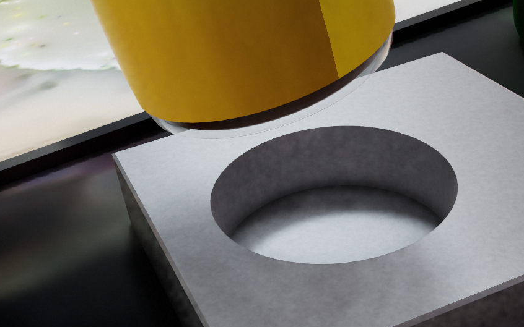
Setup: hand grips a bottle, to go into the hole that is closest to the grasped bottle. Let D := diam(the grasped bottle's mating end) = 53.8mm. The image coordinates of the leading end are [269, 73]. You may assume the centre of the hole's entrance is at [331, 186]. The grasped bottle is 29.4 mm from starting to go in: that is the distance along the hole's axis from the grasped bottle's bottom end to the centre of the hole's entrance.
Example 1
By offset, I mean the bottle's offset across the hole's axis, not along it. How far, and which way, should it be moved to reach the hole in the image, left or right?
10.5 mm right
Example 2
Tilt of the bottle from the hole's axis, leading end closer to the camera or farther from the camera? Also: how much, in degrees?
0.0 degrees
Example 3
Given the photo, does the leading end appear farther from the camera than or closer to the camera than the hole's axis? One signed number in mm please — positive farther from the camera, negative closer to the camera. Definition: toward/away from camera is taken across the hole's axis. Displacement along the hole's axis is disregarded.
-1.2
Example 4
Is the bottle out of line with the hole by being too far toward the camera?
Yes
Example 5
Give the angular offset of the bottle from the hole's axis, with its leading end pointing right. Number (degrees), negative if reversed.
10.6
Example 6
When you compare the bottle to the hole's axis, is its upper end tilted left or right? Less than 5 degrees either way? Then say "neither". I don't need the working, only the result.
left
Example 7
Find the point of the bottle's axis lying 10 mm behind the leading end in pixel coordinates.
[254, 27]
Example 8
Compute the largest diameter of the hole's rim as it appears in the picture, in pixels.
248 px
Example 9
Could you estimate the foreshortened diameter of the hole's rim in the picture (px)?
136 px
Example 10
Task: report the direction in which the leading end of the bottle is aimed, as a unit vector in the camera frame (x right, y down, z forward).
[0.31, 0.76, 0.57]
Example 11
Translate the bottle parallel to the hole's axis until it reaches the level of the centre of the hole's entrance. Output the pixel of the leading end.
[284, 194]
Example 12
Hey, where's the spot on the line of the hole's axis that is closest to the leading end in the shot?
[321, 64]
